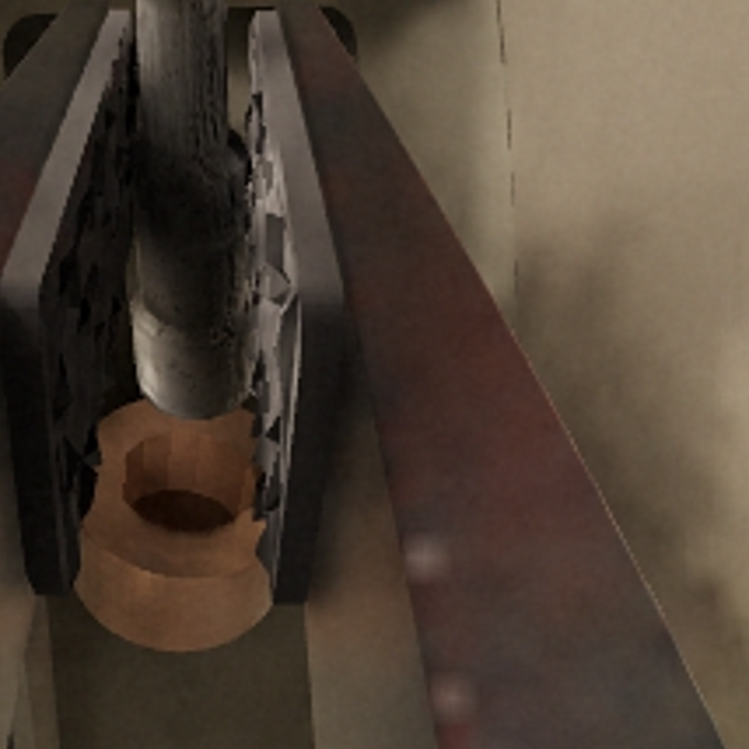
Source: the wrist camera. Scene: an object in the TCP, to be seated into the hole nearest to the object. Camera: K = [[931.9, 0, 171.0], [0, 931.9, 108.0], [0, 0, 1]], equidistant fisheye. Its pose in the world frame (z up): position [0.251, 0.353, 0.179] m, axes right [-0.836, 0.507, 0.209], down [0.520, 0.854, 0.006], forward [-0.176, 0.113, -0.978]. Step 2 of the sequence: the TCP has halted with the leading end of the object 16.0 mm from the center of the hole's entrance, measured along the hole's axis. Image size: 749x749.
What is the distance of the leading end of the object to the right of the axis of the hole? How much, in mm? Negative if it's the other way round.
-0.5
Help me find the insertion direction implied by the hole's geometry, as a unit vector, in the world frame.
[0.41, 0.76, -0.50]
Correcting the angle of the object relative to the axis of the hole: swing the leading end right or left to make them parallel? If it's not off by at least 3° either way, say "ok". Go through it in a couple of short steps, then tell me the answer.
Leading end at (195, 377)
30 mm back along its center line: (188, 188)
If it were straight, that would be at (219, 167)
The difference has a component of 27.3 px left
At about 10.35 px/mm, that's 27.3 / 10.35 = 2.6 mm
Its tail end leans asin(2.6 / 30) = 5° that way, so its leading end points right
=> left
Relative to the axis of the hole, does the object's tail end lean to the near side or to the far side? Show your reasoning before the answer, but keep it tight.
If it were straight, the object would be seen about 43° from end-on
It's seen about 37° from end-on
Its tail end leans 43 - 37 = 6° to the near side, so its leading end points to the far side
=> near side
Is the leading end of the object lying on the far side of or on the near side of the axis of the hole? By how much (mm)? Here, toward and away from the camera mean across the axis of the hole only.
3.2 mm to the far side
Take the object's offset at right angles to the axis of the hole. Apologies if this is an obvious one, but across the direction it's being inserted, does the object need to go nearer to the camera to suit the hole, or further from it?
nearer
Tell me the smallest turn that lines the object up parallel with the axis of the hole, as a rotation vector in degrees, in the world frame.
[3, -5, -6]
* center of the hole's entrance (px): (187, 479)
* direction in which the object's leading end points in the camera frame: [0.04, 0.80, 0.60]
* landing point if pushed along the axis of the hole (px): (185, 460)
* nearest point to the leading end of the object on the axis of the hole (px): (197, 398)
